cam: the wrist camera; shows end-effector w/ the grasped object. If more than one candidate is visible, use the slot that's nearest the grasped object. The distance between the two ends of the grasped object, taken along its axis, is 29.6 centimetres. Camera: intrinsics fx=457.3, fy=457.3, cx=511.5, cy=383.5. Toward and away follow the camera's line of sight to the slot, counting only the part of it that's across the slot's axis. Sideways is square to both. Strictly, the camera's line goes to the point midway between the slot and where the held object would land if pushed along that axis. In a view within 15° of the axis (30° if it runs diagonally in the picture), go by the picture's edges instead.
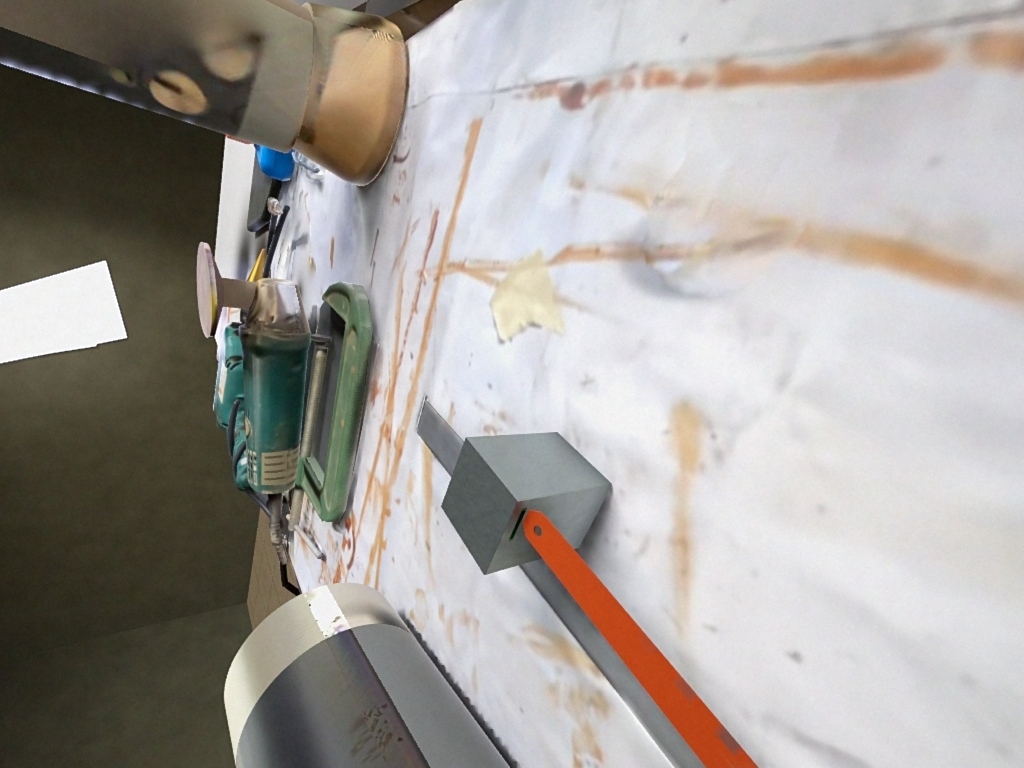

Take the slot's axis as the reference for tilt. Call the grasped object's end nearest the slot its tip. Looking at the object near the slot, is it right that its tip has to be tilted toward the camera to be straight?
No
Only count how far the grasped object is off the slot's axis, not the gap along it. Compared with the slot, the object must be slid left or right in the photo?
Left
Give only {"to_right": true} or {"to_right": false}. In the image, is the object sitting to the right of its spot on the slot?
{"to_right": true}
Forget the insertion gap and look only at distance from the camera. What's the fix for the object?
Move it away from the camera.
